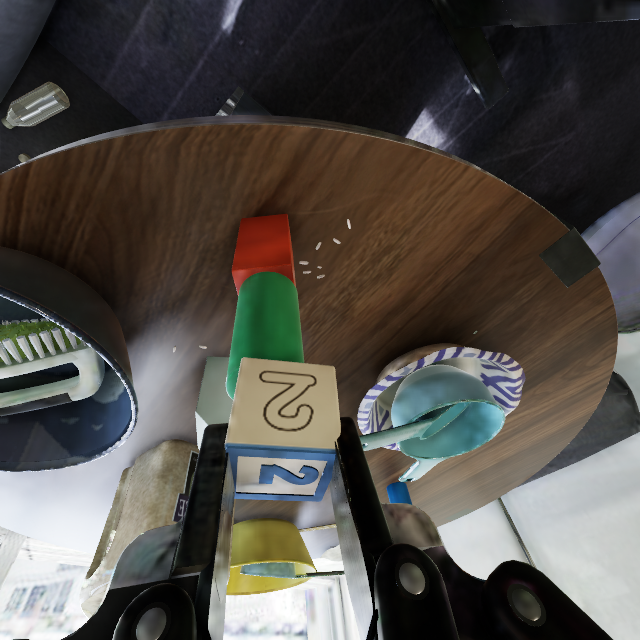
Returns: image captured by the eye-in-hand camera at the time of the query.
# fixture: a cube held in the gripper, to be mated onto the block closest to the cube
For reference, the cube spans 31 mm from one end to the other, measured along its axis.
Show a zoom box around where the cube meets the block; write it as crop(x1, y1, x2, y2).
crop(170, 320, 380, 530)
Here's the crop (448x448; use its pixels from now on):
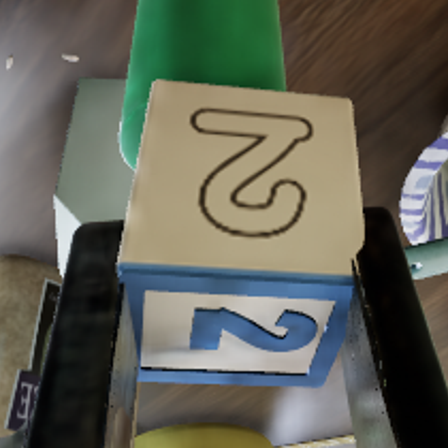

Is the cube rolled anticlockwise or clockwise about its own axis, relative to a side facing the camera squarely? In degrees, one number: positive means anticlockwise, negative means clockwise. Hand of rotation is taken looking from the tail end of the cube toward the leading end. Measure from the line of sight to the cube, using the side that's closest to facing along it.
-5

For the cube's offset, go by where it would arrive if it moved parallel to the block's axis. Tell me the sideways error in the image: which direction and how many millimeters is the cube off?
Right, 6 mm

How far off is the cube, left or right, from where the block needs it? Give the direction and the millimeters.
6 mm right

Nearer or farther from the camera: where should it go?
farther

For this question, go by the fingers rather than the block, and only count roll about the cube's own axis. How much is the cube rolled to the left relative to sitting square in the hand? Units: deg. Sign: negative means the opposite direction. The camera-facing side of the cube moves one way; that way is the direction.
-6

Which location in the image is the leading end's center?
[243, 148]

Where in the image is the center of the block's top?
[206, 148]

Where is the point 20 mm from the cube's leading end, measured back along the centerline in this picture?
[237, 260]

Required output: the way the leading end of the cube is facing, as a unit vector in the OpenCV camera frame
[-0.04, -0.64, 0.77]

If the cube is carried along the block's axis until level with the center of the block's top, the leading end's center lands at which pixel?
[243, 137]

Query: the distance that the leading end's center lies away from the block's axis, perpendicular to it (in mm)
7 mm
